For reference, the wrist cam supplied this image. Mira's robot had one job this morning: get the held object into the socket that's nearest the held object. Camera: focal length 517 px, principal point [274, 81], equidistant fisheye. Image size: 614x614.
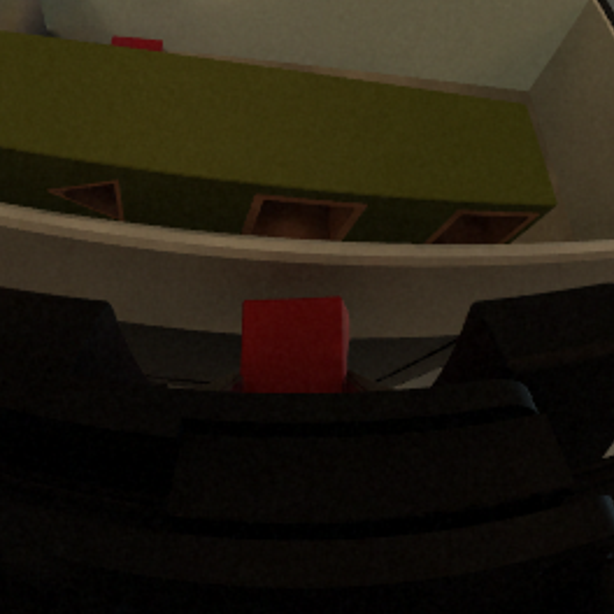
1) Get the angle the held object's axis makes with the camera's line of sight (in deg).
78
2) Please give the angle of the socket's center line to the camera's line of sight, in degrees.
65
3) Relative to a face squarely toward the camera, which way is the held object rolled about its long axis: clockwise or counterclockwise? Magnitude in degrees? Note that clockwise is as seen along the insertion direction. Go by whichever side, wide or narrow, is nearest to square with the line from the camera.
9 degrees counterclockwise
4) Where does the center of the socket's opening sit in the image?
[300, 223]
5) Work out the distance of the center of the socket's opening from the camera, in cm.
18.3 cm
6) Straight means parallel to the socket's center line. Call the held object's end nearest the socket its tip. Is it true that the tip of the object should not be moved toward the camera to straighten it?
Yes
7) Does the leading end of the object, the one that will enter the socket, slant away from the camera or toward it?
toward
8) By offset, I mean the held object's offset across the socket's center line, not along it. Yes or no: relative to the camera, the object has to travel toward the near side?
No
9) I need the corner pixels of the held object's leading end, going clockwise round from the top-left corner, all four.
[242, 298], [341, 294], [349, 312], [263, 316]
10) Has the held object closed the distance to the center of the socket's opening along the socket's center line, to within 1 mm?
no
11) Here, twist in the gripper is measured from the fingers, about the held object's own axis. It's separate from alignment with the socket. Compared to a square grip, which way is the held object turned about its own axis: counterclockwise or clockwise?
counterclockwise
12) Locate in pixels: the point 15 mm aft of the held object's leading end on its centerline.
[299, 353]
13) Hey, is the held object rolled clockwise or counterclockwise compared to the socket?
counterclockwise
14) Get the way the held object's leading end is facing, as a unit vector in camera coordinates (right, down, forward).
[0.02, -0.80, 0.60]
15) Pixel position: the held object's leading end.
[299, 307]
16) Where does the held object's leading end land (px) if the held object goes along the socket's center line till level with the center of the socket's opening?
[298, 215]
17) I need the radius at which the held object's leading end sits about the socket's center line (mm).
6.8
